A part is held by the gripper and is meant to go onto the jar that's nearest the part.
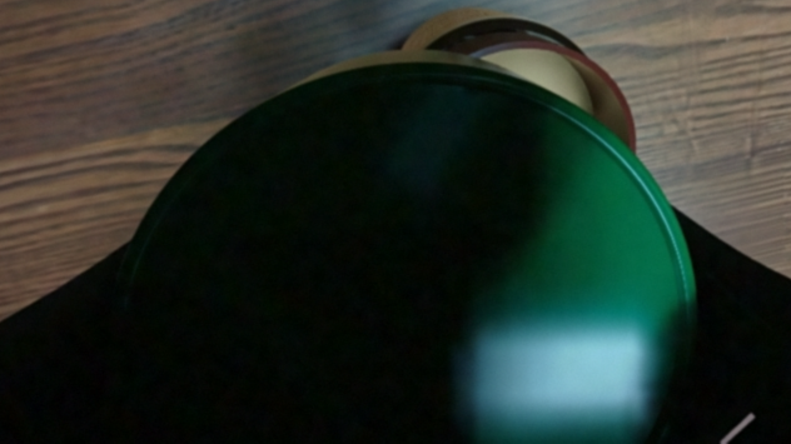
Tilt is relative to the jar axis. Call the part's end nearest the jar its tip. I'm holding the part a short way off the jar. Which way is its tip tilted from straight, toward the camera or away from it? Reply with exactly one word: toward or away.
away

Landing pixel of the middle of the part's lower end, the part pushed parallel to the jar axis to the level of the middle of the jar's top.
[412, 167]

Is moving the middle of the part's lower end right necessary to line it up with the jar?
Yes

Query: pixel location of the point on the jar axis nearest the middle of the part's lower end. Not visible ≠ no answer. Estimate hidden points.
[574, 245]

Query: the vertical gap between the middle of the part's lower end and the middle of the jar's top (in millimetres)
32.4

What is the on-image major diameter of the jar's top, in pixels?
246

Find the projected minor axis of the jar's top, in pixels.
221

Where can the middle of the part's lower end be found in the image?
[417, 256]

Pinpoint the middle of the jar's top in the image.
[519, 162]

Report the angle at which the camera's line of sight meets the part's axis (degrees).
30

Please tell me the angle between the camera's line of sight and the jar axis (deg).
29

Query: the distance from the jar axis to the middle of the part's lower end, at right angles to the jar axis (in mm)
25.8

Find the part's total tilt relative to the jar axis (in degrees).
7
